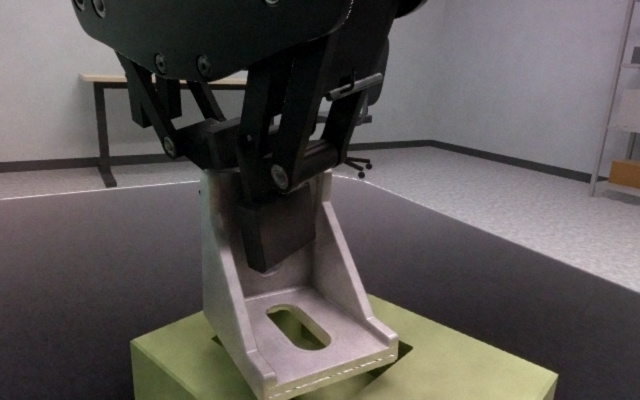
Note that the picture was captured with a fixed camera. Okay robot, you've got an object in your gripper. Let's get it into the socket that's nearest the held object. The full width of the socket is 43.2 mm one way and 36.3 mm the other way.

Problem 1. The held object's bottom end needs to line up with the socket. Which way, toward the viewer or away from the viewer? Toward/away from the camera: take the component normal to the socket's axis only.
Away

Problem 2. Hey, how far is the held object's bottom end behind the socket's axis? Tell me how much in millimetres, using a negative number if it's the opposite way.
-5.7
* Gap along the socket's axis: 3.4 mm
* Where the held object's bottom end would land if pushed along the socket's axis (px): (291, 354)

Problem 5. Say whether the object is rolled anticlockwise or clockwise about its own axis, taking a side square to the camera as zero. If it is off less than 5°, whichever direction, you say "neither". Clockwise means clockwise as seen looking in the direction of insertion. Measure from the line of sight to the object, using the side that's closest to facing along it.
Anticlockwise
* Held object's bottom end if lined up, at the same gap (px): (309, 330)
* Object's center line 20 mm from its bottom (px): (295, 269)

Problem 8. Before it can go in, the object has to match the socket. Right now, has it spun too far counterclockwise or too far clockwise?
clockwise

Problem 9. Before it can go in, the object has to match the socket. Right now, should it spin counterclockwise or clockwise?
counterclockwise

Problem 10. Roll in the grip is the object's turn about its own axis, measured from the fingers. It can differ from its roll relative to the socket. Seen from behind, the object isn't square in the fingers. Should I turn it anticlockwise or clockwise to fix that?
anticlockwise

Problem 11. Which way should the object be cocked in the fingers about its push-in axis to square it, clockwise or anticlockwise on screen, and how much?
anticlockwise, 16°

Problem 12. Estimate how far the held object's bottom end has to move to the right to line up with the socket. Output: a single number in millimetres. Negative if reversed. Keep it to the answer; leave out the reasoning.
4.4
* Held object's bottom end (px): (291, 342)
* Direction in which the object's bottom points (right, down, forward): [-0.06, 0.96, 0.26]

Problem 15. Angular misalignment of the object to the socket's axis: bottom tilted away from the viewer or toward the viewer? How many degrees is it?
1° toward

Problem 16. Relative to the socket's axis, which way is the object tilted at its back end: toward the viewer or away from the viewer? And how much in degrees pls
1° away
